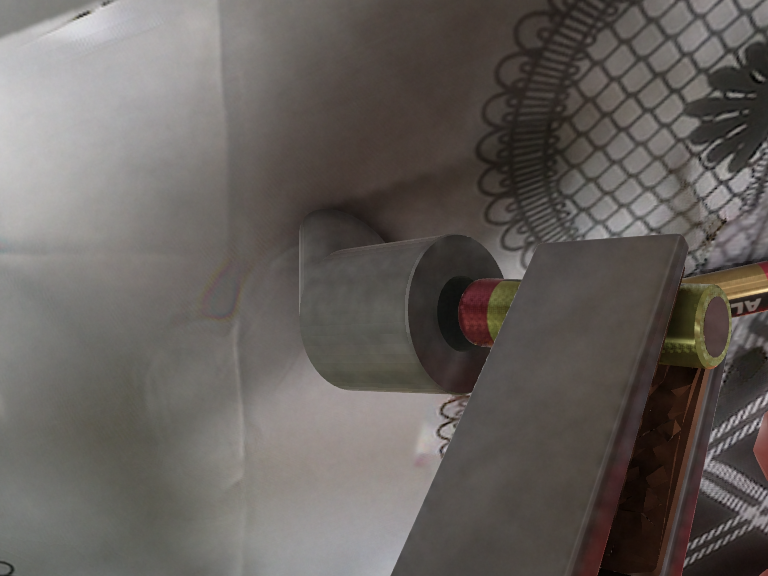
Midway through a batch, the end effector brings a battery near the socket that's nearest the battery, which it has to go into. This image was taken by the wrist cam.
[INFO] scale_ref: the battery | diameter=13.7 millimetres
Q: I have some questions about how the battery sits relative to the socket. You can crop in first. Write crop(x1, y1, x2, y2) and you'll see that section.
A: crop(340, 220, 520, 400)
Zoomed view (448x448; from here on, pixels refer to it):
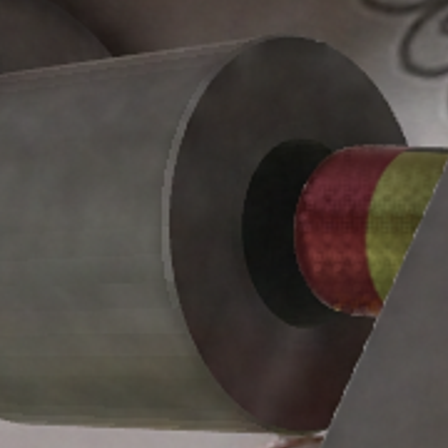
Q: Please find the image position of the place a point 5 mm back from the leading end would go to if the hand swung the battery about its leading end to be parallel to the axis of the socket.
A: (374,225)
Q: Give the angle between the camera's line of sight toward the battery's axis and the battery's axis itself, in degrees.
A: 52°
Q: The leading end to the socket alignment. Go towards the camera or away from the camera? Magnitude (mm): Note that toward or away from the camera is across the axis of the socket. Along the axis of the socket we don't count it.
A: away, 5.4 mm
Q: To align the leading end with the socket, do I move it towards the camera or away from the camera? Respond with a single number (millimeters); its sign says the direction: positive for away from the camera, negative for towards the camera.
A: 5.4
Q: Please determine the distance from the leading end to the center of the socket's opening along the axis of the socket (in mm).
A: 6.8 mm
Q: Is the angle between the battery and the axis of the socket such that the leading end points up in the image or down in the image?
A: up
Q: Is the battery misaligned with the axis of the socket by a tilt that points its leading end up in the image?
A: yes
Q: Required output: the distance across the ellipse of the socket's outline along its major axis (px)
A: 190 px
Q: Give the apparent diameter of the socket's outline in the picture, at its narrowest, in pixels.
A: 122 px
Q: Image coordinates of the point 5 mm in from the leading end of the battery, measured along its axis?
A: (375,231)
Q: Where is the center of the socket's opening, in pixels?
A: (305,232)
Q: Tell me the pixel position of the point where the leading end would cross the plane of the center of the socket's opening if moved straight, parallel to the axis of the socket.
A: (264,231)
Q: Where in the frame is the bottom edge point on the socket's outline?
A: (311,328)
